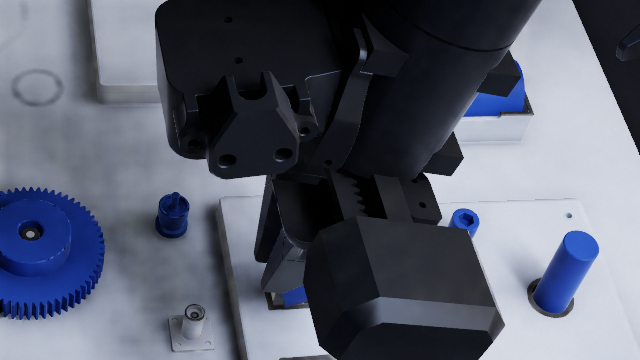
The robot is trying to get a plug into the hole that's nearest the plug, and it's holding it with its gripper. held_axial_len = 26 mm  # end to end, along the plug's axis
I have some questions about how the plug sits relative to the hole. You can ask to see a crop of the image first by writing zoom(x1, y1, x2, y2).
zoom(250, 250, 350, 350)
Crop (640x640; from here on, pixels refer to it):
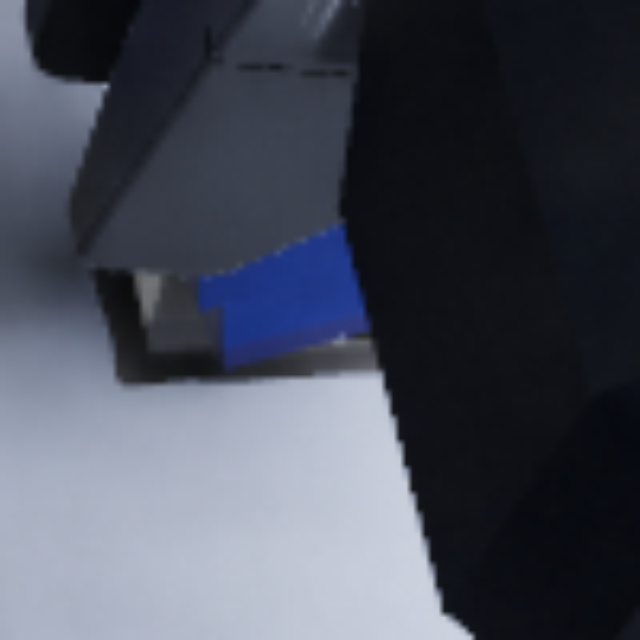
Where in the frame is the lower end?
[322, 291]
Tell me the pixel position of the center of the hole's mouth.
[271, 281]
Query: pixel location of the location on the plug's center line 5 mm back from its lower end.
[322, 247]
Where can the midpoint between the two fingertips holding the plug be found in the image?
[137, 176]
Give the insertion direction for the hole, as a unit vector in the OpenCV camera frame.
[-0.18, 0.63, 0.76]
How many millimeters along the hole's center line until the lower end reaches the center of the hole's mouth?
2.9 mm
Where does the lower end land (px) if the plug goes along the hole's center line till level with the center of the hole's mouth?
[314, 316]
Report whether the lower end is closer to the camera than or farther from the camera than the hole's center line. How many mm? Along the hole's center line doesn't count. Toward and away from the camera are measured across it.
Closer, 1.7 mm
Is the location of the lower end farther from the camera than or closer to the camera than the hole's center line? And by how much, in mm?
Closer, 1.7 mm
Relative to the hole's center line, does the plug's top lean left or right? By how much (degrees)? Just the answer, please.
Left, 9.7°
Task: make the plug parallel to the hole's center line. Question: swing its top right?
Yes
